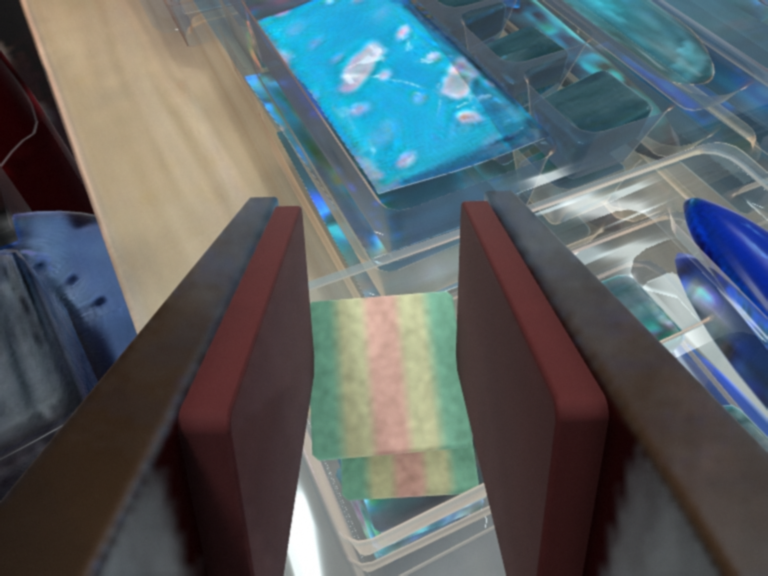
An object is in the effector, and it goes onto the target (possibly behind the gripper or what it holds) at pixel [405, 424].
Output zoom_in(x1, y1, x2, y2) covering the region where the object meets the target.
zoom_in(190, 206, 560, 576)
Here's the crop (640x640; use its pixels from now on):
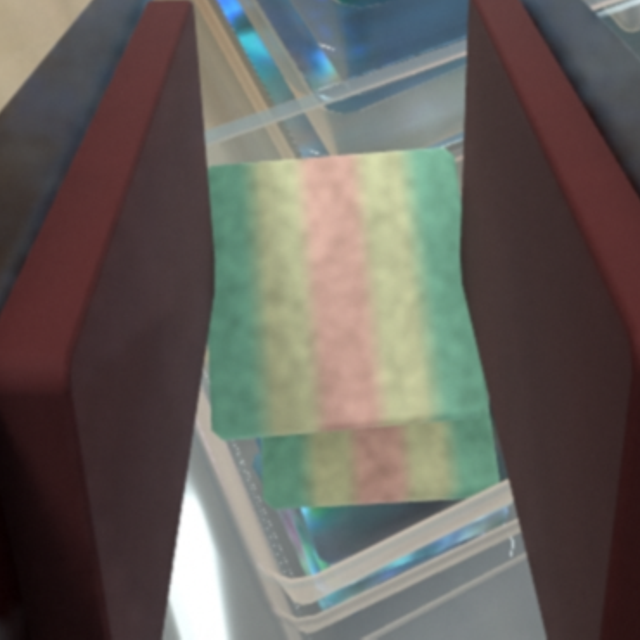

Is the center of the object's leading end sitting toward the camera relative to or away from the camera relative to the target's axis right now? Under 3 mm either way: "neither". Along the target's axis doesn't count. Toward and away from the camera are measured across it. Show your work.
Bottom at (338, 292), target at (373, 377)
Gap along the axis ≈ 16.1 mm
Pushed straight on, it lands at (340, 375)
Its miss has a component of 1.7 px away from the camera
Scale that way ≈ 10.2 px/mm
Offset = 1.7 / 10.2 = 0.2 mm
So: neither

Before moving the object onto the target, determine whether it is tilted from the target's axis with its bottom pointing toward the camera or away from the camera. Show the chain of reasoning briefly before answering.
Bottom at (338, 292)
10 mm back along its center line: (340, 258)
If it were straight, that would be at (338, 226)
The difference has a component of 29.8 px toward the camera
At about 12.11 px/mm, that's 29.8 / 12.11 = 2.5 mm
Its top leans asin(2.5 / 10) = 14° that way, so its bottom points away from the camera
So: away

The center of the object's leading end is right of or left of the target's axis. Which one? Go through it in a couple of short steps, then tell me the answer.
Bottom at (338, 292), target at (373, 377)
Gap along the axis ≈ 16.1 mm
Pushed straight on, it lands at (340, 375)
Its miss has a component of 33.1 px left
Scale that way ≈ 10.86 px/mm
Offset = 33.1 / 10.86 = 3.0 mm
So: left

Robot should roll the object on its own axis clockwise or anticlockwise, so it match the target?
clockwise

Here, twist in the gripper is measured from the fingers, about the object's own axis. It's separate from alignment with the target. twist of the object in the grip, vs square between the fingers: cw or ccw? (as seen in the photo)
ccw

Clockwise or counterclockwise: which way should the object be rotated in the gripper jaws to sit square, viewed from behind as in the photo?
Clockwise

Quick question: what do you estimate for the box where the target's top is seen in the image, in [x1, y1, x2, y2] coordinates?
[258, 268, 503, 503]

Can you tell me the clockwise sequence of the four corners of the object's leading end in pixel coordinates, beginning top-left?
(203, 176), (450, 156), (486, 418), (214, 442)

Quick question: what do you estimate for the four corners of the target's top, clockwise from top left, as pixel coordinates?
(258, 279), (470, 268), (503, 489), (260, 503)
